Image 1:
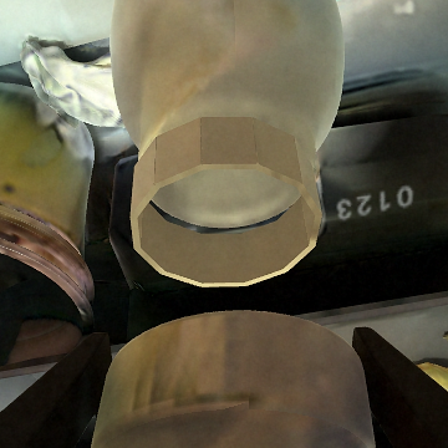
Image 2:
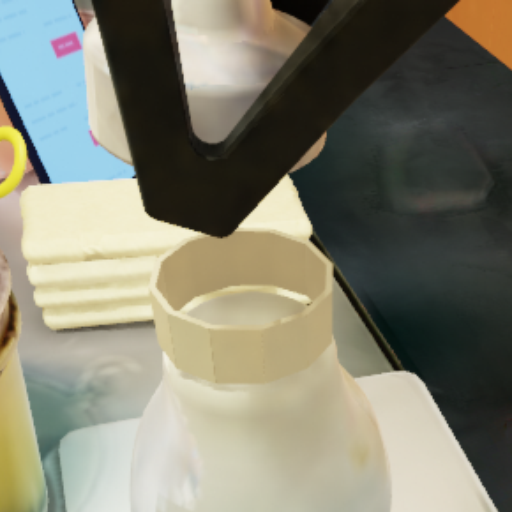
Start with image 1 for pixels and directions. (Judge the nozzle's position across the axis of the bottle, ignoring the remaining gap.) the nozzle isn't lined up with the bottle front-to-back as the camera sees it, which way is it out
back, away from the camera
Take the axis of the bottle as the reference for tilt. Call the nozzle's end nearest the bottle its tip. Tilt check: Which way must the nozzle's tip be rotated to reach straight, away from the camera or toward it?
The tip must be rotated 5° toward the camera.
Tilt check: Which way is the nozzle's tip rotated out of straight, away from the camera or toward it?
The tip is rotated 5° away from the camera.
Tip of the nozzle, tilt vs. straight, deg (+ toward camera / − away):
-5°
